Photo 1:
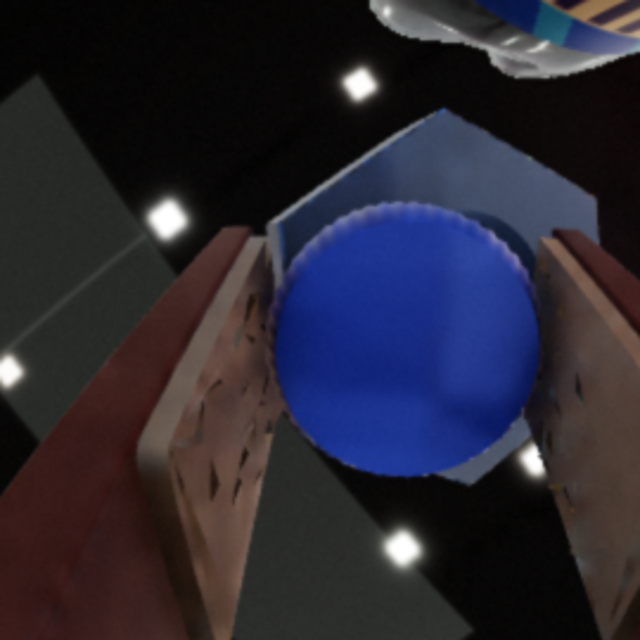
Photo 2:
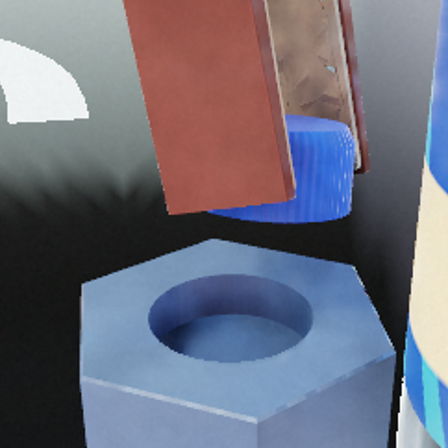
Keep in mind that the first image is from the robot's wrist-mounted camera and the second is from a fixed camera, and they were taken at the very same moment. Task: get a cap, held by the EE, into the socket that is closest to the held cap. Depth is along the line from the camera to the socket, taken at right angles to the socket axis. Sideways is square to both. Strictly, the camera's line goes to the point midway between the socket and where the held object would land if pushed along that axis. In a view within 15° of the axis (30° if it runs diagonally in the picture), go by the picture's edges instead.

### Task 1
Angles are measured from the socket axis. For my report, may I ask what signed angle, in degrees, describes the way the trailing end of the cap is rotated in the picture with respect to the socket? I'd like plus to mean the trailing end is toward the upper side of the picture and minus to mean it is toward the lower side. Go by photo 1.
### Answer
-8.6°

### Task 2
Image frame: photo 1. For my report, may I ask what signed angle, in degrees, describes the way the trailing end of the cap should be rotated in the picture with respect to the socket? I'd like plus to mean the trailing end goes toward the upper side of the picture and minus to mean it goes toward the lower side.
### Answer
+8.6°

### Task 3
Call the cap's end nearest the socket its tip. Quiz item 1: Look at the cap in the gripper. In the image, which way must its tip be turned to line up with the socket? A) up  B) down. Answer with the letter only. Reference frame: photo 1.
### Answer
B

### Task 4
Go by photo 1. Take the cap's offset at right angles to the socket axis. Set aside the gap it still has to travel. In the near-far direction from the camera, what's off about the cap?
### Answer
It's too near the camera.

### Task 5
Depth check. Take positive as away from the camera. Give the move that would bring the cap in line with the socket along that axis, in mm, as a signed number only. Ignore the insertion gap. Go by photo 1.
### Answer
+14.5

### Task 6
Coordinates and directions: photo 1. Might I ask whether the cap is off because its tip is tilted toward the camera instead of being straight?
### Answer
No

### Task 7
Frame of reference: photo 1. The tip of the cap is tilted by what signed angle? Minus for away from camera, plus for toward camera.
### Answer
-10.8°

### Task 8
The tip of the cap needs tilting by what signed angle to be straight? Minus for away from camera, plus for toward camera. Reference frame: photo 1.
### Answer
+10.8°
